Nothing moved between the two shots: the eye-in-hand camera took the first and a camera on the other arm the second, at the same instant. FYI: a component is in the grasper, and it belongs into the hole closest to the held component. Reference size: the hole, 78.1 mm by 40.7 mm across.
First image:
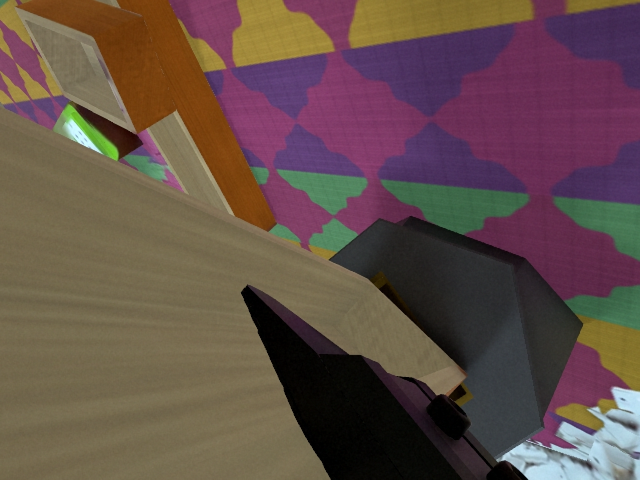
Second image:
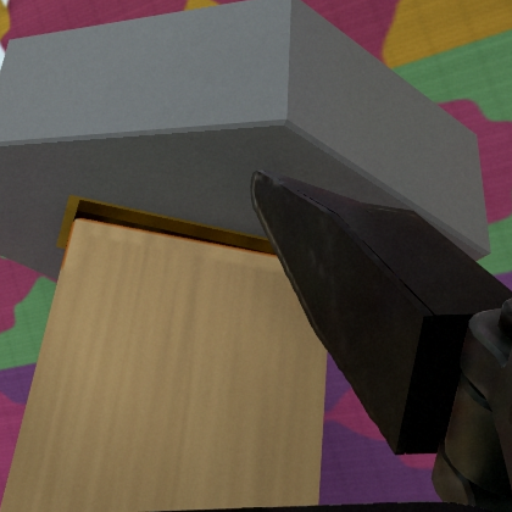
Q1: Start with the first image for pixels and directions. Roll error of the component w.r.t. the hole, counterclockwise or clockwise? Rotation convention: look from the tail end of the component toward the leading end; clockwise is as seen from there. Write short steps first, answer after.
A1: Across its leading end, its midline runs from (345,302) to (442,401)
Matched to the hole, that would run from (354,294) to (432,409)
So it's rolled about 10° counterclockwise
Final answer: counterclockwise
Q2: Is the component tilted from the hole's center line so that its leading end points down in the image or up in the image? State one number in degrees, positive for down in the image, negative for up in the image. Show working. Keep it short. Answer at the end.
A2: Leading end at (390,348)
50 mm back along its center line: (364,349)
If it were straight, that would be at (360,346)
The difference has a component of 3.1 px down in the image
At about 2.23 px/mm, that's 3.1 / 2.23 = 1.4 mm
Its tail end leans asin(1.4 / 50) = 2° that way, so its leading end points up in the image
Final answer: -2
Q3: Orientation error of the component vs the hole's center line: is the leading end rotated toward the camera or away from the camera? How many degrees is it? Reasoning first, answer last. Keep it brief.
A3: Leading end at (390,348)
50 mm back along its center line: (364,349)
If it were straight, that would be at (360,346)
The difference has a component of 4.2 px toward the camera
At about 2.05 px/mm, that's 4.2 / 2.05 = 2.0 mm
Its tail end leans asin(2.0 / 50) = 2° that way, so its leading end points away from the camera
Final answer: 2 degrees away
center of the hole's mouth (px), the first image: (393,351)
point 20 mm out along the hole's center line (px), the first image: (382,351)
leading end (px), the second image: (191,263)
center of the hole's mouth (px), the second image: (188,251)
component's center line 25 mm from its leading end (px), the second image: (179,337)
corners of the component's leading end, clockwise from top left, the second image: (74,216), (331,265), (300,307), (81,261)
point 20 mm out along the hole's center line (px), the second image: (182,309)
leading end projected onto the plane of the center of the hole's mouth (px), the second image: (192,253)
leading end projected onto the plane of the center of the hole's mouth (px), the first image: (392,348)
